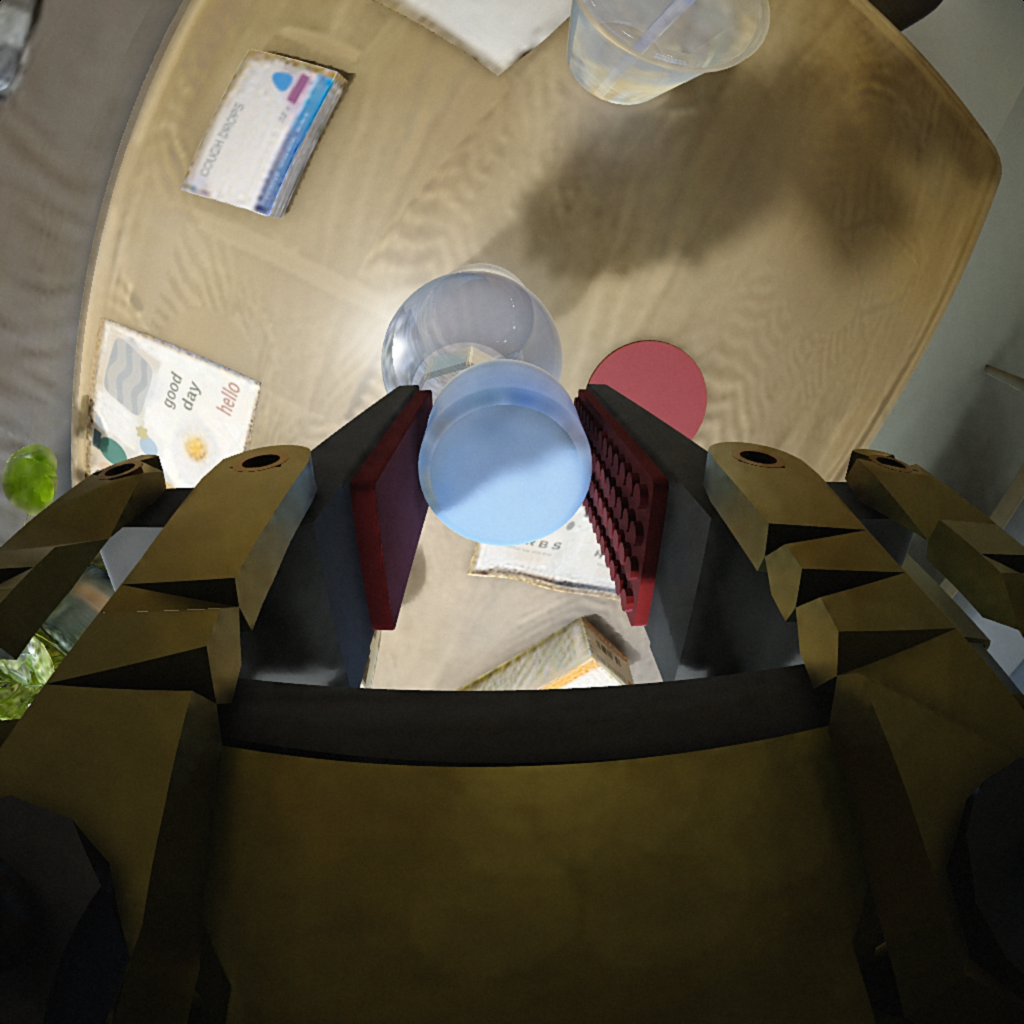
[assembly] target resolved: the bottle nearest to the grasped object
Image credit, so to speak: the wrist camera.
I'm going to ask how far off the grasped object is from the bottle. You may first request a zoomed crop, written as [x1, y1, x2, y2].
[350, 220, 720, 590]
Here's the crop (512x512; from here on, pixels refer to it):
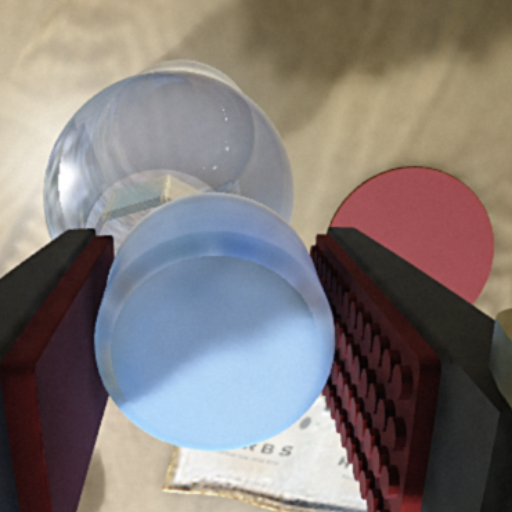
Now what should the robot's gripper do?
Shift the grasped object 9.1 mm left and 0.6 mm closer to the camera. Then guide it straight on.
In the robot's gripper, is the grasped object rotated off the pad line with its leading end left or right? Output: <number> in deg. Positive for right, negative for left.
0
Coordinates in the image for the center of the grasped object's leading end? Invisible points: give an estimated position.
(212,291)
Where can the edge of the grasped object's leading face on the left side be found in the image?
(109,287)
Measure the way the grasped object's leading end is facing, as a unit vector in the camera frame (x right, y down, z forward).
[-0.03, -0.50, 0.86]
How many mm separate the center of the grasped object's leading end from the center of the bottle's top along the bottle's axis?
4.3 mm
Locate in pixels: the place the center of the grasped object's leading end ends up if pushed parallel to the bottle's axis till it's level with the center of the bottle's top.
(211,282)
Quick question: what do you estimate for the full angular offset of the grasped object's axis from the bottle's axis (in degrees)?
1
